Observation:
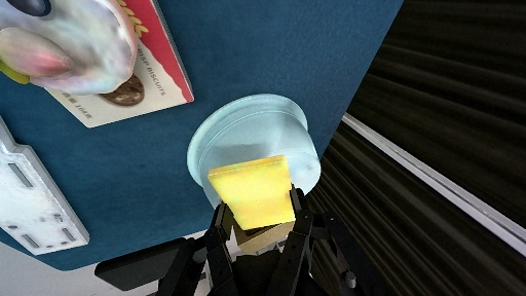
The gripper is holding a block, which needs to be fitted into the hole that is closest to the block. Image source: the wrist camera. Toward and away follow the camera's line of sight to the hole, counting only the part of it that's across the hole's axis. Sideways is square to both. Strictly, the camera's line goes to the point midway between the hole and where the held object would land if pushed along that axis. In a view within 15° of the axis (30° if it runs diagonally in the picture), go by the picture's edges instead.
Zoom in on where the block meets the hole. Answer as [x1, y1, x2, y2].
[190, 166, 320, 296]
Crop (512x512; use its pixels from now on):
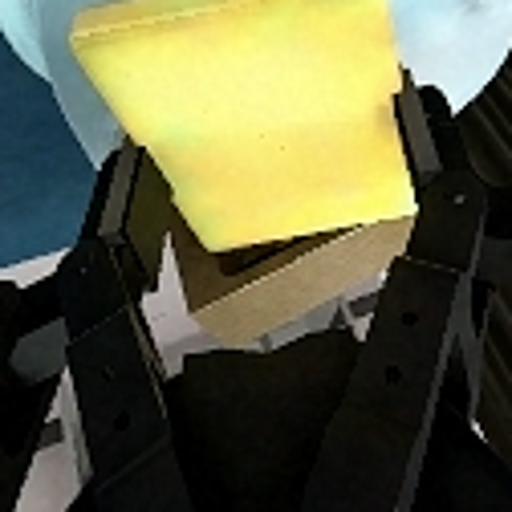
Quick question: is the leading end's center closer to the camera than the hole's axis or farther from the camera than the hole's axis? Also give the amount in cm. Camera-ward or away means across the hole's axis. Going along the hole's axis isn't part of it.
closer, 0.3 cm
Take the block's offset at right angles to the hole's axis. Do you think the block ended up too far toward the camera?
Yes
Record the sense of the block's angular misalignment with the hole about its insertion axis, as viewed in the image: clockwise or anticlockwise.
clockwise
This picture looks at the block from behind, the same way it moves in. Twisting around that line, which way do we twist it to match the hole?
Counterclockwise.
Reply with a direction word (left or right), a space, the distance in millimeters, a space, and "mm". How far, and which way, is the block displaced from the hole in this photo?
left 3 mm
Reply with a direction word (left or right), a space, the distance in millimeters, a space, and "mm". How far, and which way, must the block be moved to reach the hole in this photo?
right 3 mm
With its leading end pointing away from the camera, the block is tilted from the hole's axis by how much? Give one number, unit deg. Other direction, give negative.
-7
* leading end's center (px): (311, 217)
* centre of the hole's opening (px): (318, 209)
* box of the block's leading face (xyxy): [209, 181, 420, 254]
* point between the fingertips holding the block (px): (276, 123)
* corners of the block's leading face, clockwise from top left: (209, 220), (412, 181), (420, 215), (209, 254)
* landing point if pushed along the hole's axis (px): (313, 221)
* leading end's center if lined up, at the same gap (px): (316, 206)
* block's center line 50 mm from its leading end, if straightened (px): (280, 154)
